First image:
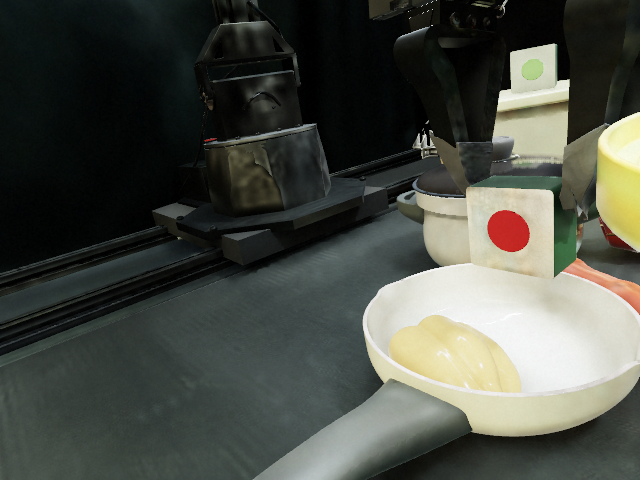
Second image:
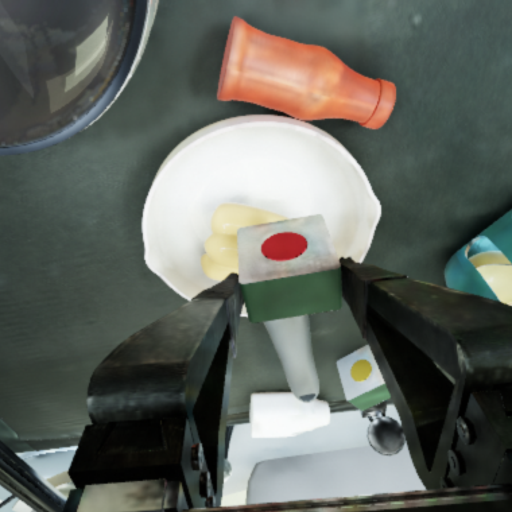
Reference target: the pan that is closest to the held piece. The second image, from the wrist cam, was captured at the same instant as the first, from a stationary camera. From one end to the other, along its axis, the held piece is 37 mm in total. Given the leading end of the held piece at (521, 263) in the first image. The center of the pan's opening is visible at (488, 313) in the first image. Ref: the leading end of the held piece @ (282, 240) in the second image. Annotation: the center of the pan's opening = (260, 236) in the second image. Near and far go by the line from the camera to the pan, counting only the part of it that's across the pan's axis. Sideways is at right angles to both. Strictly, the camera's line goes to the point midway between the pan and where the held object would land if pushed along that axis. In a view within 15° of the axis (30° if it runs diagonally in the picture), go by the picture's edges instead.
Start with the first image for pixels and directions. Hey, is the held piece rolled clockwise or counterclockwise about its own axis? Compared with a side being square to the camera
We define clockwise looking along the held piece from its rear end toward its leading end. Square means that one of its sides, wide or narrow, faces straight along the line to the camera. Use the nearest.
Clockwise
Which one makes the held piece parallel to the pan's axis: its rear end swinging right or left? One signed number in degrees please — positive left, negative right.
0
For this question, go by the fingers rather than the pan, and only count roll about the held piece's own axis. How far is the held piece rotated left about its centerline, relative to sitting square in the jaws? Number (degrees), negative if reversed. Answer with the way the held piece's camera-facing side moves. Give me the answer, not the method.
-4
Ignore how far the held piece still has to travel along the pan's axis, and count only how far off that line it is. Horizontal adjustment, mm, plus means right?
-14.5 mm
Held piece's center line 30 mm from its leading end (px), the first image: (519, 197)
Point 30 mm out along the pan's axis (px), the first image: (485, 253)
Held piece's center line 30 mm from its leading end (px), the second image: (290, 285)
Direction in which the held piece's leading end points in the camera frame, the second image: [-0.06, -0.63, 0.77]
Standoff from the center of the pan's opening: 22.5 mm
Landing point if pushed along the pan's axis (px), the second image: (276, 213)
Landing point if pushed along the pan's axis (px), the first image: (522, 308)
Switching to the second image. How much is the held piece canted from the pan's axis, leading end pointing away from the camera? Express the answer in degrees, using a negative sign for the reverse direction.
0
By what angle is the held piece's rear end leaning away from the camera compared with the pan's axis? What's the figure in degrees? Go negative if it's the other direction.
0
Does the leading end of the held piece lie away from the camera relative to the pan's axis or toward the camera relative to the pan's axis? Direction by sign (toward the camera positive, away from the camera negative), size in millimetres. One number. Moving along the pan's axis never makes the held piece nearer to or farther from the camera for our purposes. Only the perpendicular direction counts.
11.9
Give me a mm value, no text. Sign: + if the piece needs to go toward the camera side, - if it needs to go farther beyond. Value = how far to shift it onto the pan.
-11.9
